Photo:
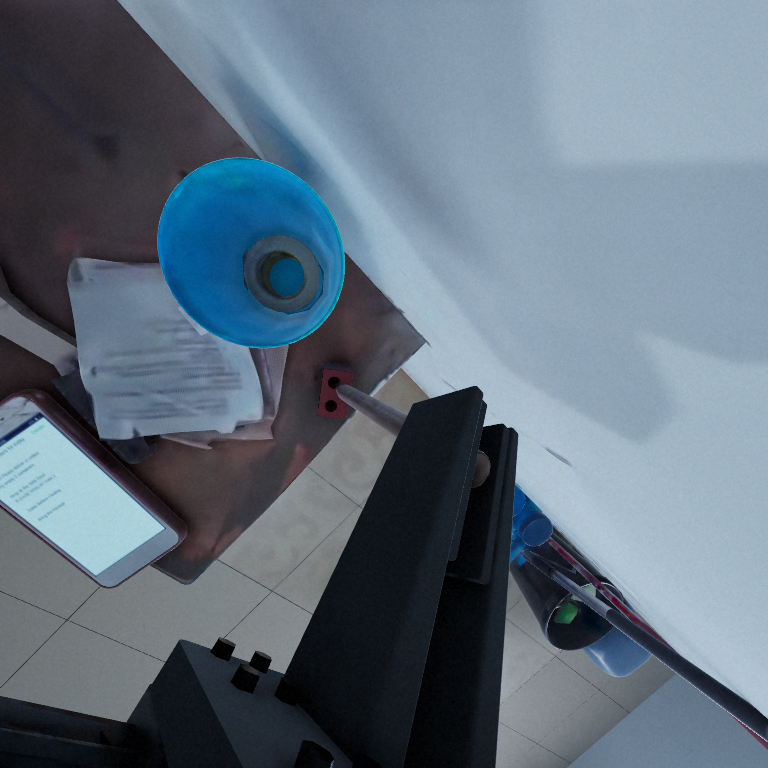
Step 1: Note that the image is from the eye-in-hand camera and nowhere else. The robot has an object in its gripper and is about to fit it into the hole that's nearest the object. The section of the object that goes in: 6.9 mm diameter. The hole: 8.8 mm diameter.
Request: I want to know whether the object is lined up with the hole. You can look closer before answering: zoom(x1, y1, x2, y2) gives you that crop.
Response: zoom(280, 330, 380, 430)
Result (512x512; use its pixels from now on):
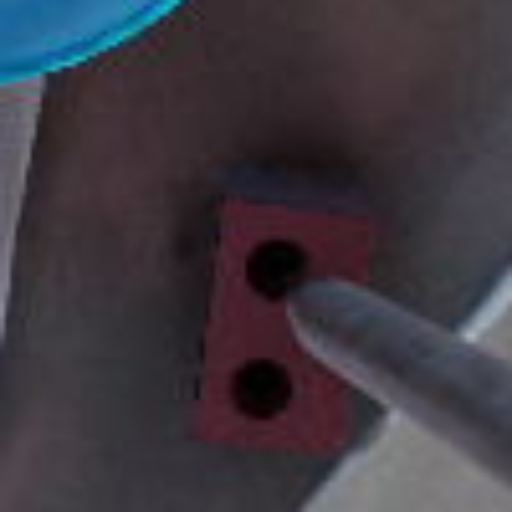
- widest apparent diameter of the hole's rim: 65 px
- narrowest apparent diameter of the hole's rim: 62 px
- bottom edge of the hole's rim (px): [279, 301]
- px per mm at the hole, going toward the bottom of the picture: 7.0
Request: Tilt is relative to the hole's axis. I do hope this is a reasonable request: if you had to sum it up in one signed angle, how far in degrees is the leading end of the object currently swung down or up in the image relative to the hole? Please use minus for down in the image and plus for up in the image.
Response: -6°
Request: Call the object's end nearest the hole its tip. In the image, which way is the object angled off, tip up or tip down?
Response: Tip down
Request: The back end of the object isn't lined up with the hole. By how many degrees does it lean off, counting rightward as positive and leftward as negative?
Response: +13°
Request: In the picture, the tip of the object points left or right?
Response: left
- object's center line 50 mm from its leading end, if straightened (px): [304, 422]
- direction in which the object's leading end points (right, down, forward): [-0.39, -0.14, 0.91]
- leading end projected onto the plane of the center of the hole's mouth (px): [289, 277]
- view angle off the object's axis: 17 degrees
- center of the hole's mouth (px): [277, 270]
